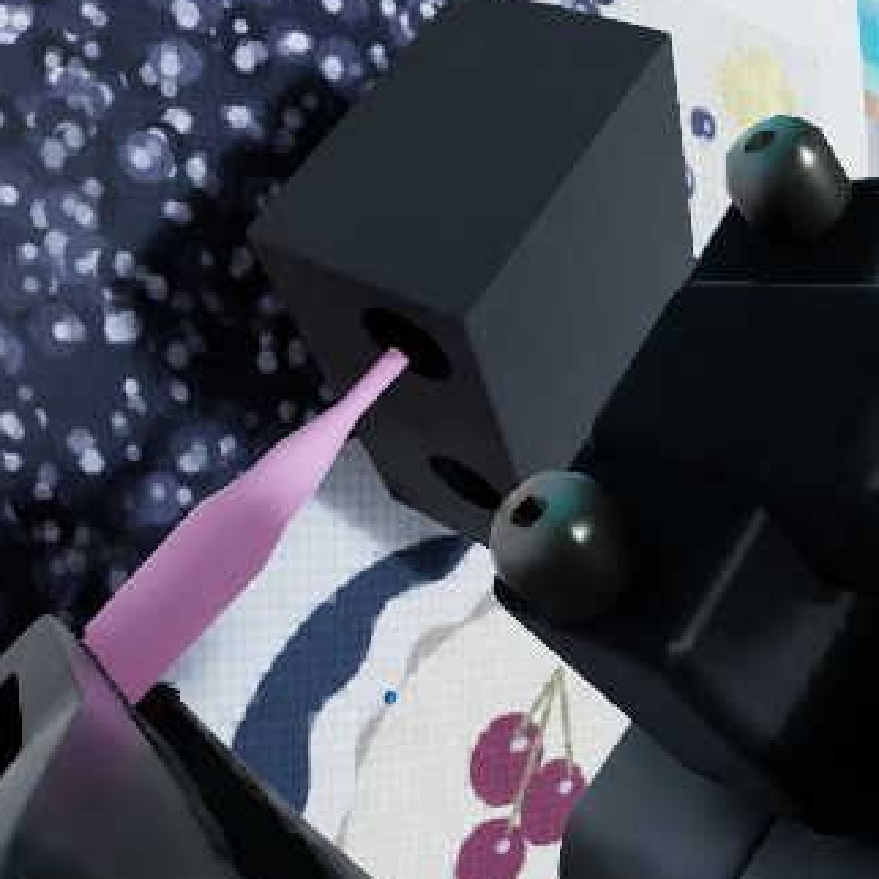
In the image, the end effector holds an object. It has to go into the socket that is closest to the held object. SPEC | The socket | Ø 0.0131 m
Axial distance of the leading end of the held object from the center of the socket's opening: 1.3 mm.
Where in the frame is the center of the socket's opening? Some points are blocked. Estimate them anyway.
[406, 344]
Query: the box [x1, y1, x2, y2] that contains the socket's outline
[361, 307, 452, 380]
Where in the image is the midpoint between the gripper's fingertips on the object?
[85, 686]
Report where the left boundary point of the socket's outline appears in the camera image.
[361, 311]
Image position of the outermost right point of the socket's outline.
[450, 378]
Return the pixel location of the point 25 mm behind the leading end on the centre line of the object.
[258, 507]
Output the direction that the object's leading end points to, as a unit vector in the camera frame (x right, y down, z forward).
[0.68, -0.73, -0.09]
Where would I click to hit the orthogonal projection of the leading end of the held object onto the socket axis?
[400, 352]
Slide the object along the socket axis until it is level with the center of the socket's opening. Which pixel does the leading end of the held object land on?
[407, 345]
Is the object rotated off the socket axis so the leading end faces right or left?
Right
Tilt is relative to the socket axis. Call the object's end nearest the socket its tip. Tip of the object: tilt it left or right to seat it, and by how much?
Left by 6°
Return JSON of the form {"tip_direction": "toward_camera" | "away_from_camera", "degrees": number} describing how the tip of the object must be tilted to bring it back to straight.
{"tip_direction": "away_from_camera", "degrees": 19}
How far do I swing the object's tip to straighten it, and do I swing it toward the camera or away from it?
19°, away from the camera
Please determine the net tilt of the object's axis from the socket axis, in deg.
20
